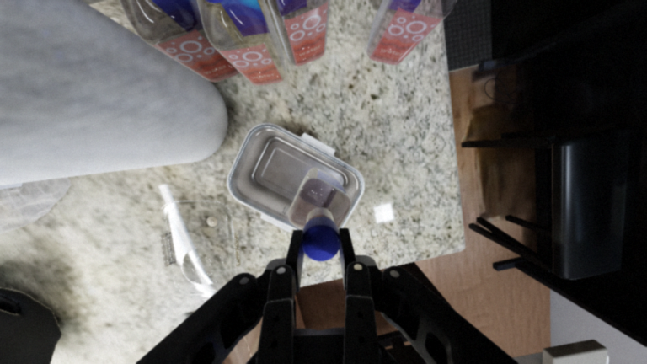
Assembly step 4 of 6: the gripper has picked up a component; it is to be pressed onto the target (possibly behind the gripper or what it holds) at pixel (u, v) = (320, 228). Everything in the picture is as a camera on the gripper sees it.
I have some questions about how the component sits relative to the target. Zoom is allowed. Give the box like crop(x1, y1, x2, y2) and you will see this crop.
crop(260, 180, 360, 280)
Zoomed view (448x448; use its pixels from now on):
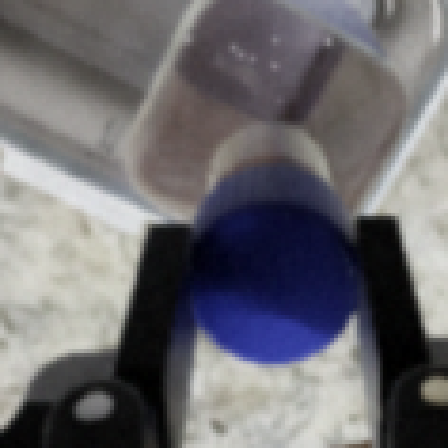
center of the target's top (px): (270, 217)
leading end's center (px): (273, 243)
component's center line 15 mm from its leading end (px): (273, 283)
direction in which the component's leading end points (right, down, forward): [-0.02, -0.18, 0.98]
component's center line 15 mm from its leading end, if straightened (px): (274, 282)
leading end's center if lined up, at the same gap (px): (271, 232)
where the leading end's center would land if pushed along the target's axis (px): (272, 227)
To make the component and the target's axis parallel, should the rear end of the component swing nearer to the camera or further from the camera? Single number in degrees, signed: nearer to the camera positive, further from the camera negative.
0
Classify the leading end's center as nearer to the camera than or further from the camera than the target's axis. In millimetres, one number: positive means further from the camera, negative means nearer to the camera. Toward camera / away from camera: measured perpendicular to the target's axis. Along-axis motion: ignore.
+2.1
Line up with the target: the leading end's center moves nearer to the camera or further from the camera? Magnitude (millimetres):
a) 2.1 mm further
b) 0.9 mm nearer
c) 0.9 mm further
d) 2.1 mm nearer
d
